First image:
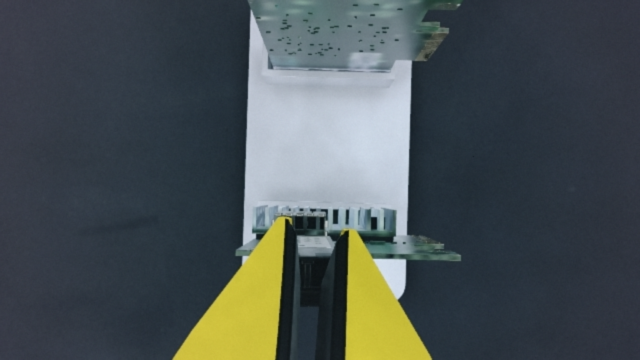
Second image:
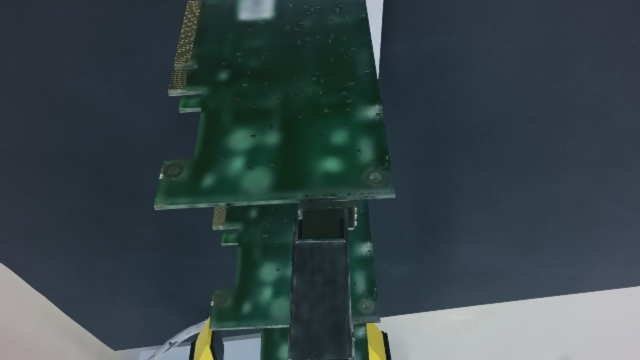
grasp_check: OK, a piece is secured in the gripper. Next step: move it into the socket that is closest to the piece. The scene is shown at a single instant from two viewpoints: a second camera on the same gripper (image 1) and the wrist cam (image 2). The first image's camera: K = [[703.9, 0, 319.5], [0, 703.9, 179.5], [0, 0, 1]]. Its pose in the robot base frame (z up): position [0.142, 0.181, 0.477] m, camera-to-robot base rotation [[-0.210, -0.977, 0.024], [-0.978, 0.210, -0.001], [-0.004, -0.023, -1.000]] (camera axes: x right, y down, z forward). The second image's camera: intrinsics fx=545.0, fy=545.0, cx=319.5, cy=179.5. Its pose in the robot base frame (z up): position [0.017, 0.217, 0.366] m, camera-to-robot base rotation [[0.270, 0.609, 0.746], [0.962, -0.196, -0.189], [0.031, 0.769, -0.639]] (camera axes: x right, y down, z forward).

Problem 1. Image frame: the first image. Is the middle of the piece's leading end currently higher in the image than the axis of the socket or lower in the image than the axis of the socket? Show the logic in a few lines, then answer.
Leading end at (304, 250), socket at (299, 233)
Gap along the axis ≈ 2.4 mm
Pushed straight in, it lands at (305, 250)
Its miss has a component of 16.5 px down in the image
Scale that way ≈ 3.61 px/mm
Offset = 16.5 / 3.61 = 4.6 mm
So: lower
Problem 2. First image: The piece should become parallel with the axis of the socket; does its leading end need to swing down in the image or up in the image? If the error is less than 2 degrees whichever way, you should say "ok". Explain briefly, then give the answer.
Leading end at (304, 250)
50 mm back along its center line: (307, 273)
If it were straight, that would be at (298, 270)
The difference has a component of 3.6 px down in the image
At about 4.94 px/mm, that's 3.6 / 4.94 = 0.7 mm
Its back end leans asin(0.7 / 50) = 1° that way, so its leading end points up in the image
So: ok
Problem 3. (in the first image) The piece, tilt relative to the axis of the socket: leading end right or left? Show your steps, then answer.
Leading end at (304, 250)
50 mm back along its center line: (307, 273)
If it were straight, that would be at (298, 270)
The difference has a component of 8.6 px right
At about 4.93 px/mm, that's 8.6 / 4.93 = 1.7 mm
Its back end leans asin(1.7 / 50) = 2° that way, so its leading end points left
So: left
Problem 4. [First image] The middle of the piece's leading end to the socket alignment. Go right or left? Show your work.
Leading end at (304, 250), socket at (299, 233)
Gap along the axis ≈ 2.4 mm
Pushed straight in, it lands at (305, 250)
Its miss has a component of 5.7 px right
Scale that way ≈ 3.61 px/mm
Offset = 5.7 / 3.61 = 1.6 mm
So: left
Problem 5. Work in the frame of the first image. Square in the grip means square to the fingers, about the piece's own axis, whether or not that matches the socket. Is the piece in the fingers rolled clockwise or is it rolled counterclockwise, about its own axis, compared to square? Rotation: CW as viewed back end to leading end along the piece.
counterclockwise
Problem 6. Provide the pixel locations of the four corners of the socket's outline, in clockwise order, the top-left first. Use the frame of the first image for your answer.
(274, 215), (325, 216), (324, 251), (273, 250)
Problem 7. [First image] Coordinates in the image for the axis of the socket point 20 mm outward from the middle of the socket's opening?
(296, 237)
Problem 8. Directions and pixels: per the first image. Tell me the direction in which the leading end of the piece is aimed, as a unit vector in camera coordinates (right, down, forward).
[-0.03, 0.01, 1.00]
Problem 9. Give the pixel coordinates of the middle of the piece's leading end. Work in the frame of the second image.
(321, 216)
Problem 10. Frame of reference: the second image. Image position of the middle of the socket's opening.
(328, 218)
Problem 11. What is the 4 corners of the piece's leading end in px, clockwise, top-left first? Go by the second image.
(293, 207), (347, 205), (348, 225), (296, 226)
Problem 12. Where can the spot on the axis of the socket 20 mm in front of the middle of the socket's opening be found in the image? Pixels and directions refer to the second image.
(331, 285)
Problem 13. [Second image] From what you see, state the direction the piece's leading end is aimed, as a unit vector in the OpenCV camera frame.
[0.00, -0.76, 0.65]
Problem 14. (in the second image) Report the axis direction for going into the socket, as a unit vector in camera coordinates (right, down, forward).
[-0.03, -0.77, 0.64]
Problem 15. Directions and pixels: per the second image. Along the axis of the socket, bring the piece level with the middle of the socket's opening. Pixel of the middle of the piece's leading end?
(321, 208)
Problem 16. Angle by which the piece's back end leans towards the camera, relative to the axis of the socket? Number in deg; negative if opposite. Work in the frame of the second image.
+1
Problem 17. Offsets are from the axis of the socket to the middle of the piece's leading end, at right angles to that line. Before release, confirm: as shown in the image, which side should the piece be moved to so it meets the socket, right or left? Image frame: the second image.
Right
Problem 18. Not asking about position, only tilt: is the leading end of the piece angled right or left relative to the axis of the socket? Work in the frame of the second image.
right
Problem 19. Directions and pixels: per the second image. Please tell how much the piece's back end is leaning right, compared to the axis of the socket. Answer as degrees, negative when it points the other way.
-2
